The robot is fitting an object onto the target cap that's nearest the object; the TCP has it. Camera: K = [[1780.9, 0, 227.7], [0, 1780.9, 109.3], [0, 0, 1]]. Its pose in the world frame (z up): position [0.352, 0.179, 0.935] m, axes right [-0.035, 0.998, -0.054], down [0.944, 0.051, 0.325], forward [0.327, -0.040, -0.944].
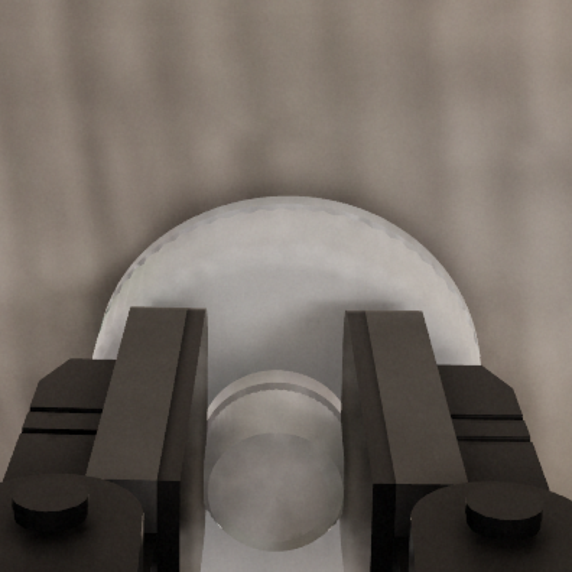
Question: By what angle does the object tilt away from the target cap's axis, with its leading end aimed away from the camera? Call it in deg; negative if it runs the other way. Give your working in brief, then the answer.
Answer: If it were straight, the object would be seen about 29° from end-on
It's seen about 28° from end-on
Its rear end leans 29 - 28 = 1° toward the camera, so its leading end points away from the camera
Final answer: 1
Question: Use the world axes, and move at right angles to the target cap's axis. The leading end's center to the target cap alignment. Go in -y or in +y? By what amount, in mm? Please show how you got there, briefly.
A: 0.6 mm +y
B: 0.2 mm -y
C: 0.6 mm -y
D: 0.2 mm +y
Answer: Move right ≈ 0.6 mm, along [0.00, 1.00, 0.00]
Move away from the camera ≈ 0.1 mm, along [1.00, 0.00, 0.00]
y: 0.6 × 1.0 + 0.1 × 0.0 = 0.6 mm
Final answer: A
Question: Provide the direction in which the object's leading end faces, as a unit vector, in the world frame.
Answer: [0.03, -0.01, -1.00]
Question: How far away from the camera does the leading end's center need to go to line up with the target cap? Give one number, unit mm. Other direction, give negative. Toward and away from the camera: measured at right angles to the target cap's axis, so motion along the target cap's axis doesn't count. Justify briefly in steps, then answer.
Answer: Leading end at [276, 437], target cap at [283, 432]
Gap along the axis ≈ 1.2 mm
Pushed straight on, it lands at [276, 431]
Its miss has a component of 1.1 px toward the camera
Scale that way ≈ 9.43 px/mm
Offset = 1.1 / 9.43 = 0.1 mm
Final answer: 0.1
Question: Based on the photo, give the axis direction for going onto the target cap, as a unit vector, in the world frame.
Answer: [0.00, 0.00, -1.00]
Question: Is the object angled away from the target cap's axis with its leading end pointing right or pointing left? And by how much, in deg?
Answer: 1° left
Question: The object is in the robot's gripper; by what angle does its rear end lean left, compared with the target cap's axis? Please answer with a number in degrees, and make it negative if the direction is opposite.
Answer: -1
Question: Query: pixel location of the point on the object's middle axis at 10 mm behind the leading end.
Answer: [274, 491]
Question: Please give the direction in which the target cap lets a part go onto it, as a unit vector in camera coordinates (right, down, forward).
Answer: [0.05, -0.32, 0.94]
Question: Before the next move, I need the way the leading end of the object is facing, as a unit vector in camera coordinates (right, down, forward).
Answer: [0.04, -0.30, 0.95]
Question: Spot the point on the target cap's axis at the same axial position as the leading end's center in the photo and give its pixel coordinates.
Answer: [283, 439]
